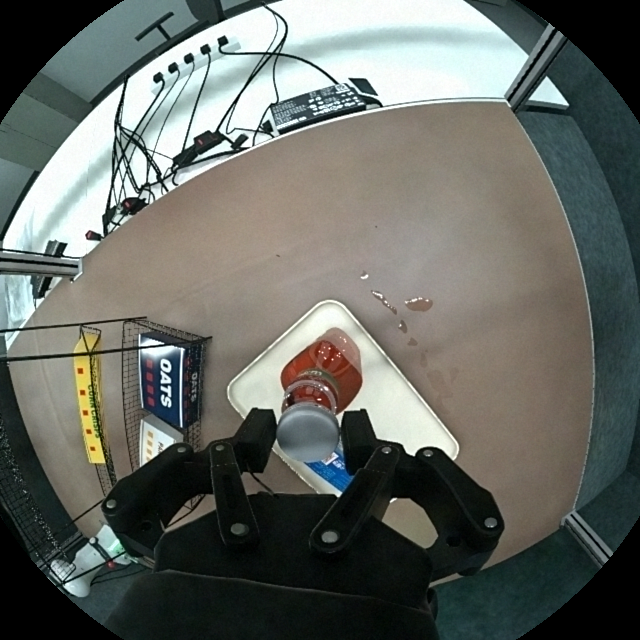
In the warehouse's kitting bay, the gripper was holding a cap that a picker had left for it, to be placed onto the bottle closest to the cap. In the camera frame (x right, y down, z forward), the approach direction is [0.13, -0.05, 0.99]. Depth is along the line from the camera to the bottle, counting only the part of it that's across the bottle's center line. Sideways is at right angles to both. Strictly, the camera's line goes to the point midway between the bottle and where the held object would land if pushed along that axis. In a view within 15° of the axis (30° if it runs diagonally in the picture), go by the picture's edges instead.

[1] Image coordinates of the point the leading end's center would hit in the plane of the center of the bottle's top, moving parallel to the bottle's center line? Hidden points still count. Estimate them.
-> [312, 419]

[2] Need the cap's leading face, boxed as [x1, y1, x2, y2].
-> [277, 401, 339, 454]

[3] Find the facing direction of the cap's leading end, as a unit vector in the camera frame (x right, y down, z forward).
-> [0.02, -0.10, 1.00]

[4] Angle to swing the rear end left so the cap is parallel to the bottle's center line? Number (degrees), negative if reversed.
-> 7

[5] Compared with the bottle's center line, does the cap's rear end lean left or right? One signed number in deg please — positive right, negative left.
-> 7

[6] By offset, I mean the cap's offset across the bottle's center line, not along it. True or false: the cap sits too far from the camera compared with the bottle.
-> True

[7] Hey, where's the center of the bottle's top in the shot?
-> [305, 412]

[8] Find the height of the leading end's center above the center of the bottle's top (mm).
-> 17.0 mm

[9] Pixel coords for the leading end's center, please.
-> [308, 429]

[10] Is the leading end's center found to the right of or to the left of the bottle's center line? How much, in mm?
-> right, 6.6 mm

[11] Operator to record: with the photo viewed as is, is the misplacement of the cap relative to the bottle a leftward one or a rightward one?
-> Rightward

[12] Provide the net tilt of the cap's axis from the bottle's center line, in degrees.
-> 7 degrees
